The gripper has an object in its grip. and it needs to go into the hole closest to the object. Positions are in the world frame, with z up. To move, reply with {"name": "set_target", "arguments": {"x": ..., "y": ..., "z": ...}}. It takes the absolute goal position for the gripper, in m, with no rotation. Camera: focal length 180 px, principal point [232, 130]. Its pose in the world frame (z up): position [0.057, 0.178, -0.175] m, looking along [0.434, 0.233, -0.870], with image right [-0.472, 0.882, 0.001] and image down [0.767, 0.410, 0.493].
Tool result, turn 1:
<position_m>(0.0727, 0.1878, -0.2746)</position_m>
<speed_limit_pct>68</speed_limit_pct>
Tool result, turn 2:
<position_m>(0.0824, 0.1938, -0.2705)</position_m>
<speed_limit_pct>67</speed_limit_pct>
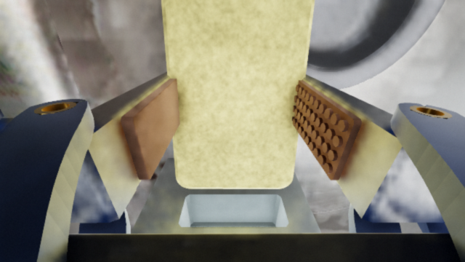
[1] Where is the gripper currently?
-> (0.0824, 0.1938, -0.2705)

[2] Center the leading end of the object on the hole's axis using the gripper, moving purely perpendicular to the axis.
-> {"name": "set_target", "arguments": {"x": 0.0825, "y": 0.1936, "z": -0.2672}}

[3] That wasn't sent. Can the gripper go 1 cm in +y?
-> {"name": "set_target", "arguments": {"x": 0.0824, "y": 0.2038, "z": -0.2705}}

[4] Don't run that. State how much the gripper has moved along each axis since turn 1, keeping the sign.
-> (0.0097, 0.0060, 0.0041)
